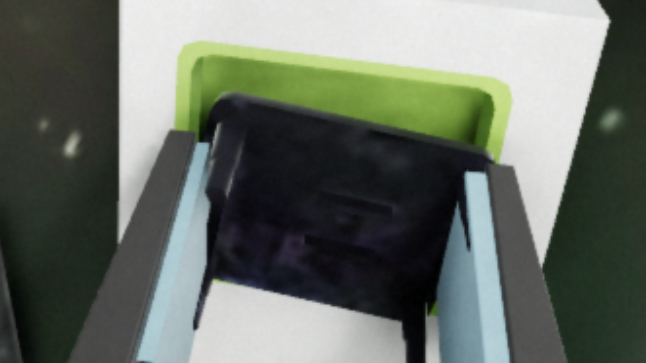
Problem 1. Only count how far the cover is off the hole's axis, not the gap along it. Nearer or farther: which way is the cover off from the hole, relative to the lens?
Farther
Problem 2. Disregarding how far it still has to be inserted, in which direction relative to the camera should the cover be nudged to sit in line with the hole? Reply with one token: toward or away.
toward
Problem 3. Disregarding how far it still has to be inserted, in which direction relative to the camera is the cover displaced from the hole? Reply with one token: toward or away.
away
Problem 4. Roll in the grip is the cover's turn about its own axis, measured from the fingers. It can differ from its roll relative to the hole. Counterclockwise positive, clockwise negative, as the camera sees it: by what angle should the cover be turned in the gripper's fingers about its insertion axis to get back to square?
9°
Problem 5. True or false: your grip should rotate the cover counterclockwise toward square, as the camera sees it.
True
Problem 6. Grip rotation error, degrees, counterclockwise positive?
-9°
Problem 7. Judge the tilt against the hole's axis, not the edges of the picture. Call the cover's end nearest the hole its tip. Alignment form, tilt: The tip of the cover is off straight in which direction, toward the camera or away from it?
The tip is off straight by 8° toward the camera.
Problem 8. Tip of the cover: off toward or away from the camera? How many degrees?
Toward, 8°
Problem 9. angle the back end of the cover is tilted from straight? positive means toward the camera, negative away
-8°
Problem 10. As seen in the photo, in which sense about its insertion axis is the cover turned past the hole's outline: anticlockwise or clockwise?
clockwise
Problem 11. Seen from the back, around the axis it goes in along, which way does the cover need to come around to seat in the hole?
Counterclockwise
